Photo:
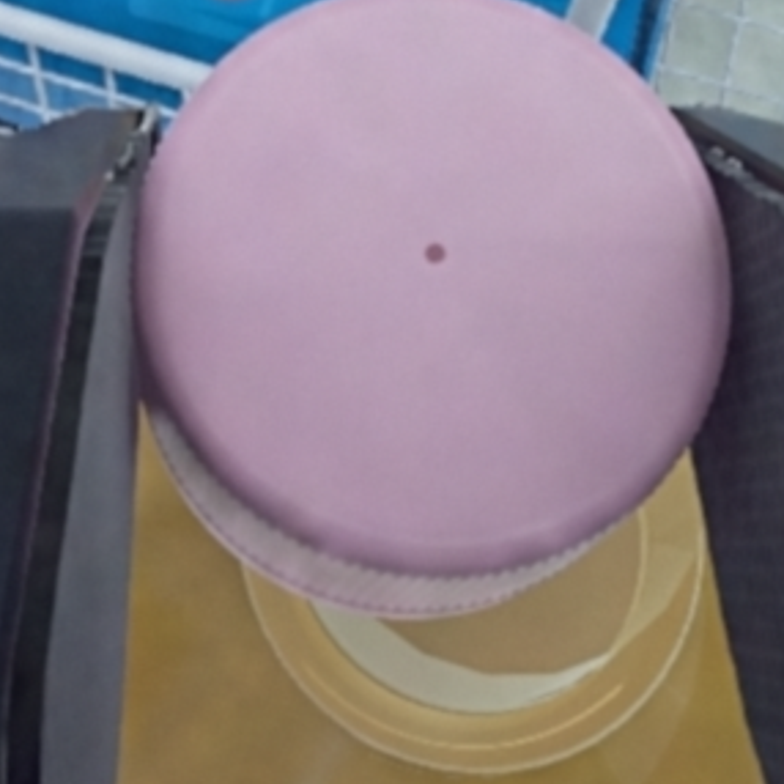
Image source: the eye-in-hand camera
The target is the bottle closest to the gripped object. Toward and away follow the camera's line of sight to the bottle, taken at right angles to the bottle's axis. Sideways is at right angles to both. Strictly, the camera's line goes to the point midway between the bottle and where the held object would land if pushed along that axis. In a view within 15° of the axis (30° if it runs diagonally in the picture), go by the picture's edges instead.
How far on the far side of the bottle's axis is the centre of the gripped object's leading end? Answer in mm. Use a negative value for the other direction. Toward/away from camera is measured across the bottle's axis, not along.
+1.0
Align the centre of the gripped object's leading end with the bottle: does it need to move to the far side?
No
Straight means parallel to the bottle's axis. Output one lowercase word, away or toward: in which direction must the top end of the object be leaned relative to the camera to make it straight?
away
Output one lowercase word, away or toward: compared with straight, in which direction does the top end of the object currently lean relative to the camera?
toward
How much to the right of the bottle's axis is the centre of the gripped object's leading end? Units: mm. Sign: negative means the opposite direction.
-8.2
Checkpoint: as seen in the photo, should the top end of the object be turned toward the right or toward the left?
left
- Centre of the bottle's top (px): (505, 457)
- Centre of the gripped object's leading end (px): (400, 340)
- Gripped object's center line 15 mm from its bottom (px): (428, 270)
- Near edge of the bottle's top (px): (423, 657)
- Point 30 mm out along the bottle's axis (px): (597, 303)
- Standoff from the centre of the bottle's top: 9.0 mm
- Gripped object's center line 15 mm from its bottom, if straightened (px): (426, 251)
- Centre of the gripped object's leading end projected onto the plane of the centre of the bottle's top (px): (387, 383)
